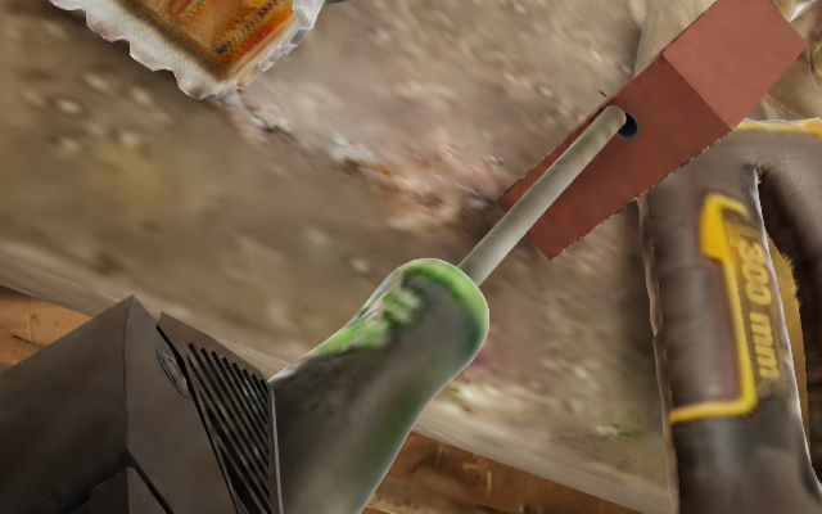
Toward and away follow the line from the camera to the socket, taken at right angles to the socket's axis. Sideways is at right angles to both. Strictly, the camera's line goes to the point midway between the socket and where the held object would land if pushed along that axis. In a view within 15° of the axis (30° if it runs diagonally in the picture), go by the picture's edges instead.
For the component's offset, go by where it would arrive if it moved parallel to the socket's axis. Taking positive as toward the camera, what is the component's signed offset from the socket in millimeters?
+1.9 mm
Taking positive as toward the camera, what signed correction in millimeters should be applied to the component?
-1.9 mm
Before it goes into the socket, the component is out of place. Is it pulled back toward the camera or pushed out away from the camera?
Pulled back
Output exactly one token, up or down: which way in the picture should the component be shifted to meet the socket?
down
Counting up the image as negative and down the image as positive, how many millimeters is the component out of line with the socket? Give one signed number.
-3.0 mm
